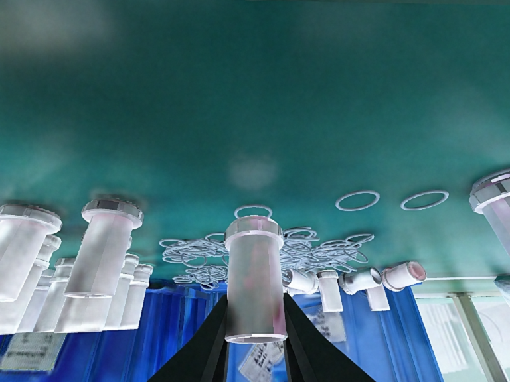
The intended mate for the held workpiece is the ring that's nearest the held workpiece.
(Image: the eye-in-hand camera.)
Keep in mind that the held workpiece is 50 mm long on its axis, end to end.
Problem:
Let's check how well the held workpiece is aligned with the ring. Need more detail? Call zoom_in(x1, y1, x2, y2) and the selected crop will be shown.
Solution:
zoom_in(120, 92, 410, 382)
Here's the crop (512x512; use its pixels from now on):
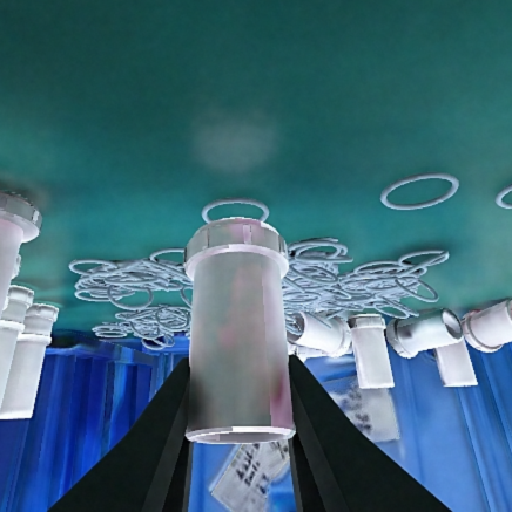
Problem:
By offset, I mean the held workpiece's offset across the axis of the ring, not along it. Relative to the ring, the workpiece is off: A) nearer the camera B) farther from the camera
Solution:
A
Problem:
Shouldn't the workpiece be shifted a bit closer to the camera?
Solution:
No
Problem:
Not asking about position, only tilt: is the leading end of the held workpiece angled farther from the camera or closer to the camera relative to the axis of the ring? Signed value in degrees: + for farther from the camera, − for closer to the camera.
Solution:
+9
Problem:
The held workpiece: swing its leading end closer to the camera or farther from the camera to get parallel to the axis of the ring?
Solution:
Closer
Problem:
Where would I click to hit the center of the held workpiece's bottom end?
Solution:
(236, 240)
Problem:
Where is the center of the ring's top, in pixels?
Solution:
(235, 216)
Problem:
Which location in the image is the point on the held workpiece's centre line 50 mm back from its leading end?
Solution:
(240, 436)
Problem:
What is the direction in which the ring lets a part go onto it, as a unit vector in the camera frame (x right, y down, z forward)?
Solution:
[-0.03, -0.86, 0.51]
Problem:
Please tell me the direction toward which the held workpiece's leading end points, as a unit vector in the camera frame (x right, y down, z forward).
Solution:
[-0.02, -0.77, 0.64]
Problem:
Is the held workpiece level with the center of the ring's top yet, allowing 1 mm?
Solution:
No
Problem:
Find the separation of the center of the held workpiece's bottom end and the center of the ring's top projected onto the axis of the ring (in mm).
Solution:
15 mm
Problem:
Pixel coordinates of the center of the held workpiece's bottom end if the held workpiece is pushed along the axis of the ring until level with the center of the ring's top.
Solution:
(235, 196)
